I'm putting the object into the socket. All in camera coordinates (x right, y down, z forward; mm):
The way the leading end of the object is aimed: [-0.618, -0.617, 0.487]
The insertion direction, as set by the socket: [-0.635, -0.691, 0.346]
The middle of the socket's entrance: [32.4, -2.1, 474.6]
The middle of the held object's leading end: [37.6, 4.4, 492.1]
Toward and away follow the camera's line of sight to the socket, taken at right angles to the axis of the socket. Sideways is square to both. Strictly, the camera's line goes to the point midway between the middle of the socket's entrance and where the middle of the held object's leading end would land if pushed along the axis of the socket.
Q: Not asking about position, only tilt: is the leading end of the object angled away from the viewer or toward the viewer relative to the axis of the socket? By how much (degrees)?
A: away, 9 degrees
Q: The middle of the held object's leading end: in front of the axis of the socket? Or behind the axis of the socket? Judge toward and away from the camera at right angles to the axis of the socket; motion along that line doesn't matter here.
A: behind
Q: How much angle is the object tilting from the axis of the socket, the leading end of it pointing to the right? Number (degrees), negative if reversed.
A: -3
